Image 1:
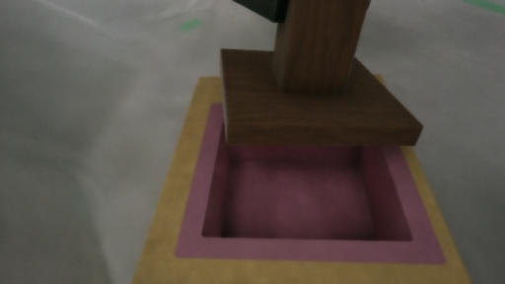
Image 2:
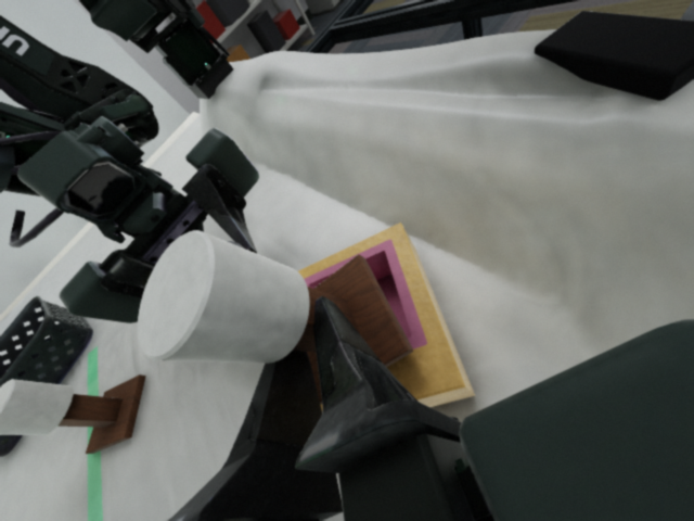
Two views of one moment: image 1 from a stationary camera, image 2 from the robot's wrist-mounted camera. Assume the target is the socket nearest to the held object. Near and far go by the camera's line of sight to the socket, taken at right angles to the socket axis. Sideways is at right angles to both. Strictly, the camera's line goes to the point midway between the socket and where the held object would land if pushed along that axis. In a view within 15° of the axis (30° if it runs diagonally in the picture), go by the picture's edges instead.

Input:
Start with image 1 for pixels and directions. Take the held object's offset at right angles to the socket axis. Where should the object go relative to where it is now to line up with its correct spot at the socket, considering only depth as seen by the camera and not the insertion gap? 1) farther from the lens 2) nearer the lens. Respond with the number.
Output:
2
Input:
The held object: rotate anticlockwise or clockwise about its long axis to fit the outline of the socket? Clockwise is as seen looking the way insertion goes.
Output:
Clockwise
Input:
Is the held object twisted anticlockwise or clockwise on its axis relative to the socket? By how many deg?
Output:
Anticlockwise, 9°
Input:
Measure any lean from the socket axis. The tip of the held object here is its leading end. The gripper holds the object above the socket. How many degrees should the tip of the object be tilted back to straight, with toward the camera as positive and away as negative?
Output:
-9°
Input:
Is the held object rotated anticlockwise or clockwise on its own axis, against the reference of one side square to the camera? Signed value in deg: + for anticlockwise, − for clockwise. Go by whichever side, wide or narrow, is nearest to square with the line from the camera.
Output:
19
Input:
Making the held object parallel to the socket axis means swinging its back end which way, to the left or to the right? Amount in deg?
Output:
Left, 7°
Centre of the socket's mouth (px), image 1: (299, 163)
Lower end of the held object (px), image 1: (302, 100)
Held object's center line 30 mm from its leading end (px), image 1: (318, 18)
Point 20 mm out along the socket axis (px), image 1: (302, 120)
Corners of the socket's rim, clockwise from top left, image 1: (224, 111), (369, 110), (414, 241), (200, 237)
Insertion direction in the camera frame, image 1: [0.05, 0.74, 0.67]
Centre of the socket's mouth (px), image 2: (352, 306)
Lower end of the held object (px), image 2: (345, 327)
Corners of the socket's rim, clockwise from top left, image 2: (309, 284), (384, 250), (411, 336), (317, 368)
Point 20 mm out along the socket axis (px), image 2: (337, 294)
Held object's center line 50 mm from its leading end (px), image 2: (281, 313)
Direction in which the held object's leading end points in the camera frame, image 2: [0.55, 0.31, 0.78]
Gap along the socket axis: 14.3 mm
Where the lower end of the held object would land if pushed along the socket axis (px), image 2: (356, 334)
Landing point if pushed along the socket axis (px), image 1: (300, 129)
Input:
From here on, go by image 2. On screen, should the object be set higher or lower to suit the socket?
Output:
higher
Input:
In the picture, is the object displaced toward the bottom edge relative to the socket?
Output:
Yes
